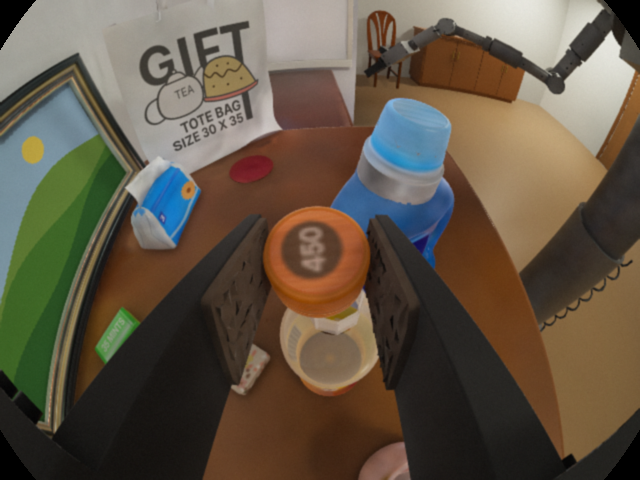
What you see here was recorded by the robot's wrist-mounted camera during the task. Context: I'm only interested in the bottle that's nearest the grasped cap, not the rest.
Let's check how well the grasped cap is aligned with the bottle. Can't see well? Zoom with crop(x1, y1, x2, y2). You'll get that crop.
crop(240, 190, 420, 370)
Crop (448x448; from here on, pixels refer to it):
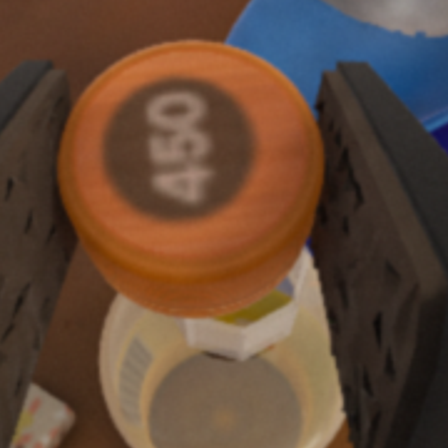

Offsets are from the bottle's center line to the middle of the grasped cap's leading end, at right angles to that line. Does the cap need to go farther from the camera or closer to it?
Farther from the camera, by 2 mm.

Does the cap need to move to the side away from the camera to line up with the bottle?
Yes

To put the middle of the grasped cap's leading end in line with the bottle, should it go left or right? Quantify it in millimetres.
right, 6 mm

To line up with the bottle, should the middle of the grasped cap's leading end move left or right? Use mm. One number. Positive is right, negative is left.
6

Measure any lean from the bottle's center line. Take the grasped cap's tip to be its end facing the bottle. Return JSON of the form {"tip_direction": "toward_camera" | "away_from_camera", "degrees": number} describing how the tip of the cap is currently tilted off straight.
{"tip_direction": "away_from_camera", "degrees": 9}

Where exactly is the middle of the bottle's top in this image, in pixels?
(235, 263)

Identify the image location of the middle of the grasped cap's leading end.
(195, 206)

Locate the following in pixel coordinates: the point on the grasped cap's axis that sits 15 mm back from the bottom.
(190, 159)

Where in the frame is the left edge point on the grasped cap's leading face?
(82, 205)

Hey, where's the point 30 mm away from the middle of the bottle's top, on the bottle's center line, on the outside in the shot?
(240, 167)

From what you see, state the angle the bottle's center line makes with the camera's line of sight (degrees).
25°

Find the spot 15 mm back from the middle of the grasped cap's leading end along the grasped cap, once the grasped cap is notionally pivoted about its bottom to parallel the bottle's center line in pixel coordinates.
(191, 143)

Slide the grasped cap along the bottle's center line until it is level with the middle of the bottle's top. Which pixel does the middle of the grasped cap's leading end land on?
(199, 274)
